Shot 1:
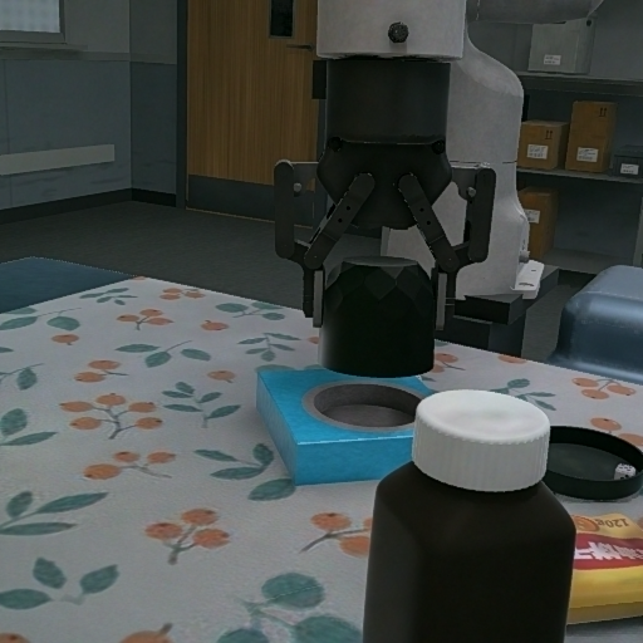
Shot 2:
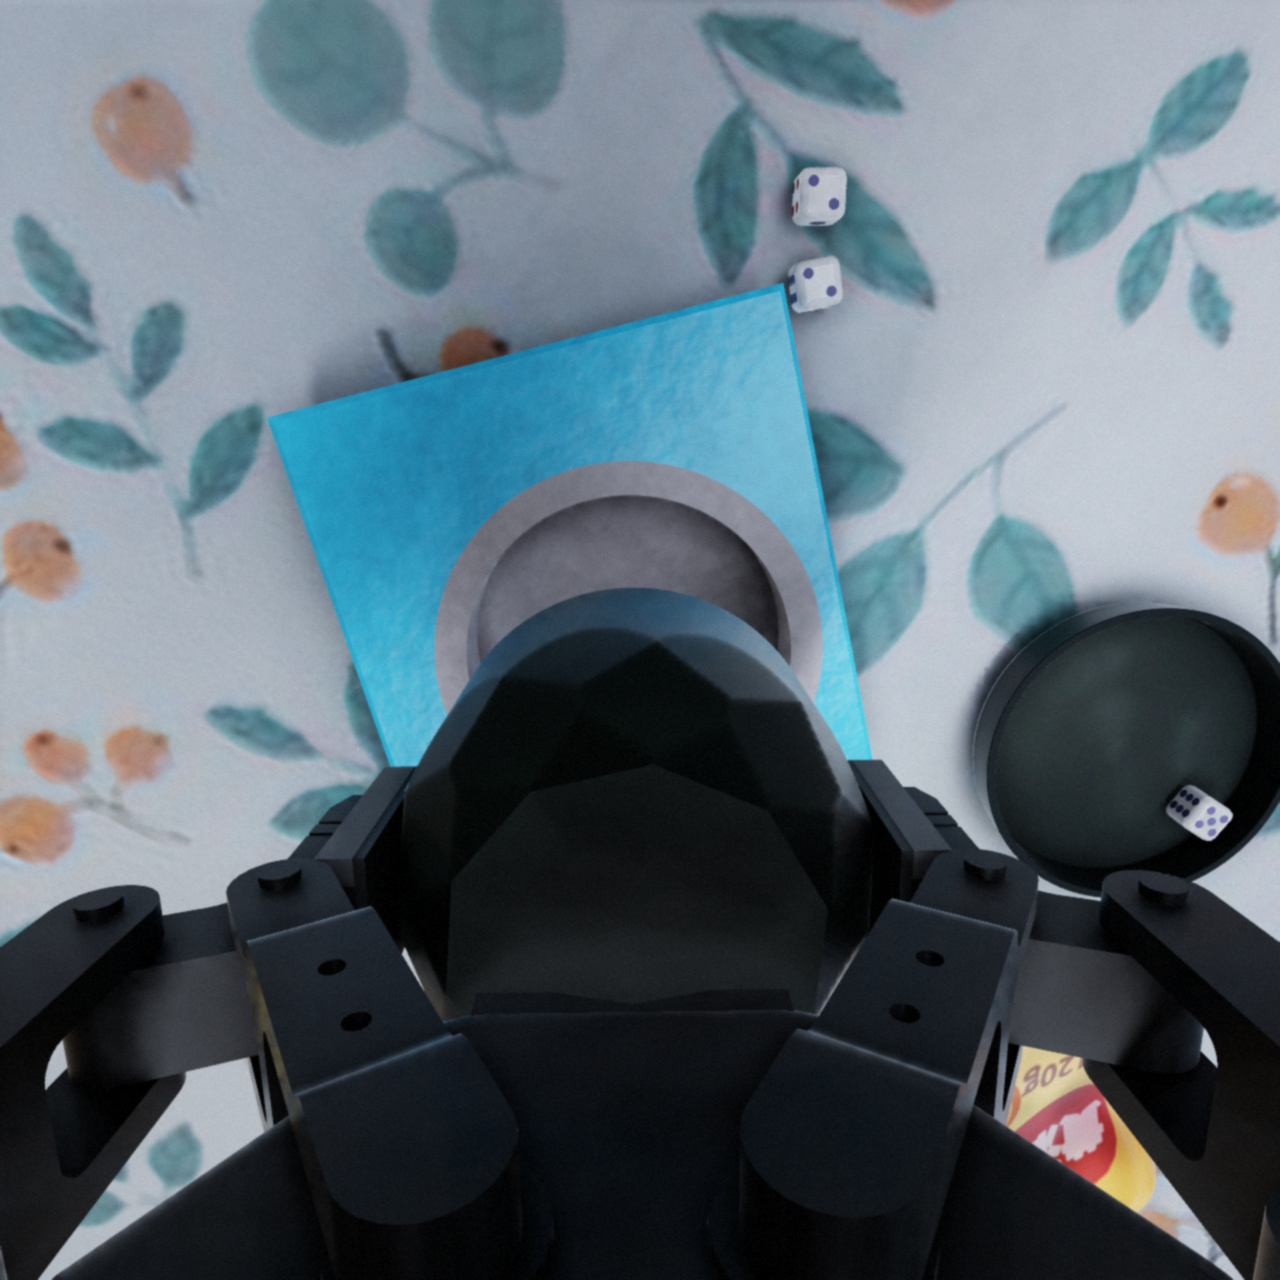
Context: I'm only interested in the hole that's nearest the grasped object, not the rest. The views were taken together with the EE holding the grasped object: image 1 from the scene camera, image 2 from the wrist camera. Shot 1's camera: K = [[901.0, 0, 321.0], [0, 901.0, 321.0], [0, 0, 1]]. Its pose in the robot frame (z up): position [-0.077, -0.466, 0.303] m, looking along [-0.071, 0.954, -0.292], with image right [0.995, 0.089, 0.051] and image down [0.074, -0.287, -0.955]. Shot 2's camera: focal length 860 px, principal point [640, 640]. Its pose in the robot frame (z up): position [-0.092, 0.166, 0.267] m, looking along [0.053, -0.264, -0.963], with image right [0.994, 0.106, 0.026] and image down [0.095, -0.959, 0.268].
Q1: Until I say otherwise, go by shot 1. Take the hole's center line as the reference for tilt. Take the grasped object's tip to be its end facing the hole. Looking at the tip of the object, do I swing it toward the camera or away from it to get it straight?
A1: Away

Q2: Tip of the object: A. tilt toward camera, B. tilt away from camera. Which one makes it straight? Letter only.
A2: B

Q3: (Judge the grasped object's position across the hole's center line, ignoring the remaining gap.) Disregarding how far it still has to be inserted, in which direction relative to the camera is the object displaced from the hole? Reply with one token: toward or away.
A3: toward

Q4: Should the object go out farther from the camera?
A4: Yes

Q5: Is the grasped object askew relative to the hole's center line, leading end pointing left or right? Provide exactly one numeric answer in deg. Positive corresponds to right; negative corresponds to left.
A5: 1

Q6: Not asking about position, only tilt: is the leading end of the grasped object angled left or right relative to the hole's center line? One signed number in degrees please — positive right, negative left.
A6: 1

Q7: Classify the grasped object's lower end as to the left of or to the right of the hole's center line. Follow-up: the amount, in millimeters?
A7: Right, 1.7 mm
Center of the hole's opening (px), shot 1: [369, 404]
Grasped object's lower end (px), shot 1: [375, 362]
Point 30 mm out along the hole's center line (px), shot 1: [372, 362]
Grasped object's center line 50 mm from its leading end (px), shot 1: [378, 287]
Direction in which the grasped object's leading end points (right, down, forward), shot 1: [-0.03, 0.98, 0.21]
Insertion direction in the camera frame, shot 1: [-0.05, 0.95, 0.29]
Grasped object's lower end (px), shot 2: [634, 774]
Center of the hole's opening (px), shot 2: [629, 658]
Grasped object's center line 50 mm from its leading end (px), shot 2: [635, 888]
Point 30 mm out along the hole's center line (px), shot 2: [631, 700]
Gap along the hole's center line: 35.4 mm
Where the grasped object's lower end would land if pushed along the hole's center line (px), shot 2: [631, 713]
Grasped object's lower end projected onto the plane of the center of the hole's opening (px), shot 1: [371, 412]

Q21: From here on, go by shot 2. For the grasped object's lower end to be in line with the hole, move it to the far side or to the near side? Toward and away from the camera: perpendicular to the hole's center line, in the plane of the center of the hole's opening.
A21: Near side

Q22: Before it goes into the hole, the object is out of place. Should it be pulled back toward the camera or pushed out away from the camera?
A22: Pulled back
